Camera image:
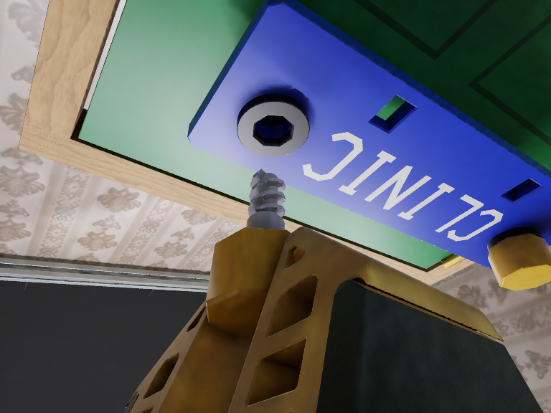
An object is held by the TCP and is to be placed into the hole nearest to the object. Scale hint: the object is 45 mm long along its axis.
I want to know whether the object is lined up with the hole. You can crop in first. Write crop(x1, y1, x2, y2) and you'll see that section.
crop(130, 50, 360, 280)
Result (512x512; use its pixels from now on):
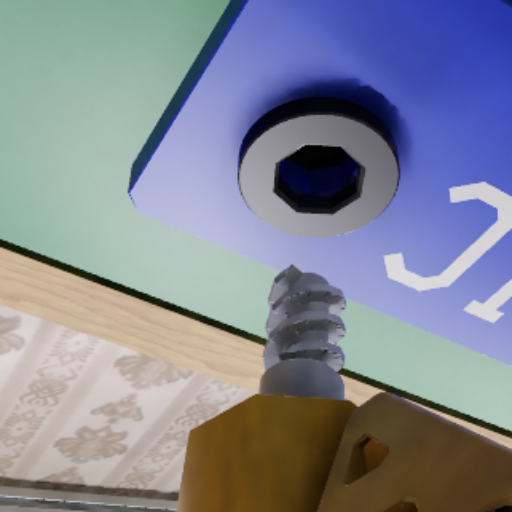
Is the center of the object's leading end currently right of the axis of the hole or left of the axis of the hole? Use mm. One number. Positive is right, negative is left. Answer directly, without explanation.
-2.2
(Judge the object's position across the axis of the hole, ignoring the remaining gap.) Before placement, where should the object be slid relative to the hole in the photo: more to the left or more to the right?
It should be slid more to the right.
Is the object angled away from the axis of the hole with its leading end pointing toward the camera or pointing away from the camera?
away
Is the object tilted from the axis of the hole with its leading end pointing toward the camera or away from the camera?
away
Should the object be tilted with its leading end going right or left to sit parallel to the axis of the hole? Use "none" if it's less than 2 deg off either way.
left
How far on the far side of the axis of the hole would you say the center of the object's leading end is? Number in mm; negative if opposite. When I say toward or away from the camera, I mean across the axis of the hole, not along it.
1.7
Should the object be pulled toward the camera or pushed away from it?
pulled
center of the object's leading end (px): (308, 287)
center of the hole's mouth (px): (319, 180)
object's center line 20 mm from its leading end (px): (301, 402)
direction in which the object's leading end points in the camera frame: [0.03, -0.74, 0.67]
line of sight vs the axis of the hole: 40.7 deg
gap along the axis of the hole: 19.6 mm
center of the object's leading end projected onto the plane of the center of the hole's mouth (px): (304, 190)
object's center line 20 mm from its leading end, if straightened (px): (312, 409)
